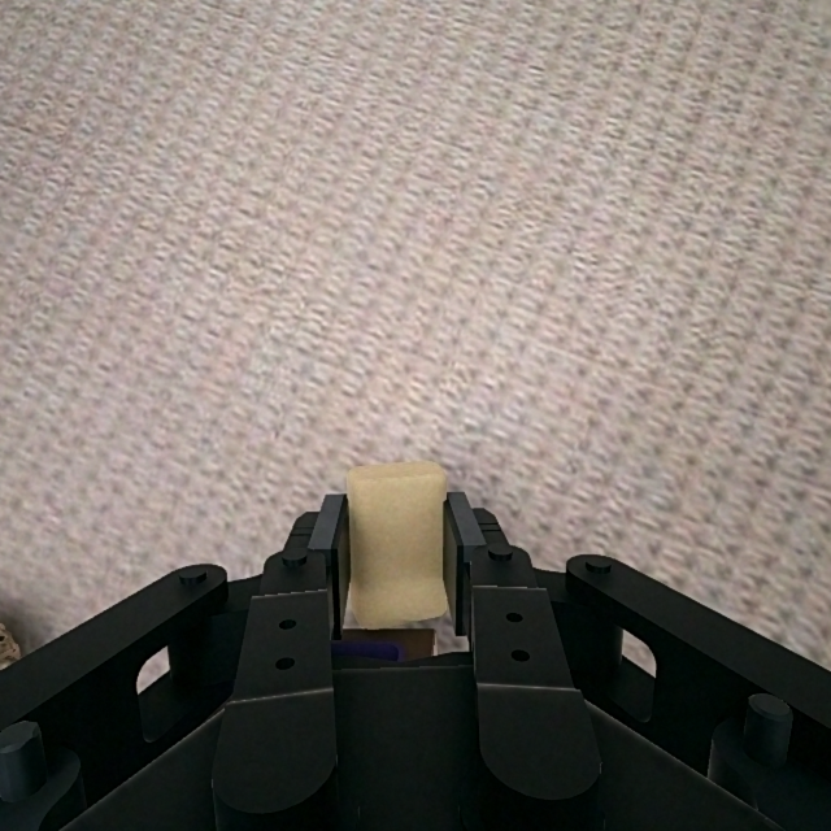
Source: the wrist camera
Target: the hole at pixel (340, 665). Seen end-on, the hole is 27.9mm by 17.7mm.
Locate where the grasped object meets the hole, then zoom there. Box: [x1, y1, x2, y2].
[180, 470, 510, 800]
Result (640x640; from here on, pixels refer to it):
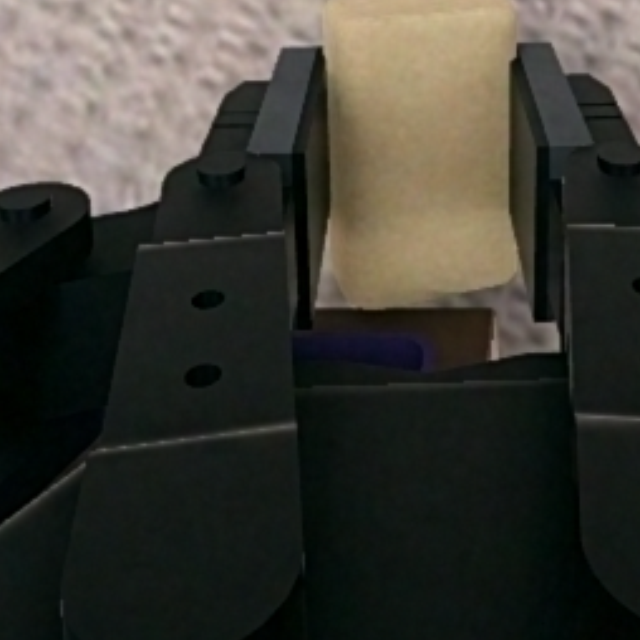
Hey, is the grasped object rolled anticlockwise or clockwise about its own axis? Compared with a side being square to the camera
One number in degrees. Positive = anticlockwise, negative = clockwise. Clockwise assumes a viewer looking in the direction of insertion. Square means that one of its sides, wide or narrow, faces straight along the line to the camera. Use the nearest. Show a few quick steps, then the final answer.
Across its leading end, its midline runs from (337, 289) to (505, 259)
Square to the camera, that would run from (335, 276) to (510, 272)
So it's rolled about 16° anticlockwise
Final answer: +16
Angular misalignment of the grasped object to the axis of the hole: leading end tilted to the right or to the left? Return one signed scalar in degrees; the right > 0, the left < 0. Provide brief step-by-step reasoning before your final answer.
Leading end at (423, 274)
30 mm back along its center line: (421, 79)
If it were straight, that would be at (408, 78)
The difference has a component of 11.9 px to the right
At about 7.18 px/mm, that's 11.9 / 7.18 = 1.7 mm
Its rear end leans asin(1.7 / 30) = 3° that way, so its leading end points to the left
Final answer: -3
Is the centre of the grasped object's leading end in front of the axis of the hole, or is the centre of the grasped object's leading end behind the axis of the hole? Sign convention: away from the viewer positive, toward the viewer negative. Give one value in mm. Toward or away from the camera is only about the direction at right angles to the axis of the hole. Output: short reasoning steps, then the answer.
Leading end at (423, 274), hole at (309, 378)
Gap along the axis ≈ 0.8 mm
Pushed straight in, it lands at (423, 279)
Its miss has a component of 83.7 px away from the viewer
Scale that way ≈ 4.26 px/mm
Offset = 83.7 / 4.26 = 19.6 mm
Final answer: +19.6
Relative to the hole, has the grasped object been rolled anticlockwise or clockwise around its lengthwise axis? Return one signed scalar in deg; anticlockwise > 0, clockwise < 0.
+23
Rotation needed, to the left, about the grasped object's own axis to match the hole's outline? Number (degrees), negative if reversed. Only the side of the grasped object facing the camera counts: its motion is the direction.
+23
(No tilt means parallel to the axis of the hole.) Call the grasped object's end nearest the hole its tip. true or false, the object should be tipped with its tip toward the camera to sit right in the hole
true
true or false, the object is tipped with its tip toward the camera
false
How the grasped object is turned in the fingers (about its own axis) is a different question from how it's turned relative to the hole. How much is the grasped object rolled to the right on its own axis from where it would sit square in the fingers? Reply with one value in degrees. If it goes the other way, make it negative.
+15
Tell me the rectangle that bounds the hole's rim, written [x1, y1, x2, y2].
[190, 336, 423, 426]
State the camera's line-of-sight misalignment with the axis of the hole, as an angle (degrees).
55°
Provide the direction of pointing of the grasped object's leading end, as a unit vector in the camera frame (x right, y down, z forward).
[0.00, 0.98, 0.22]
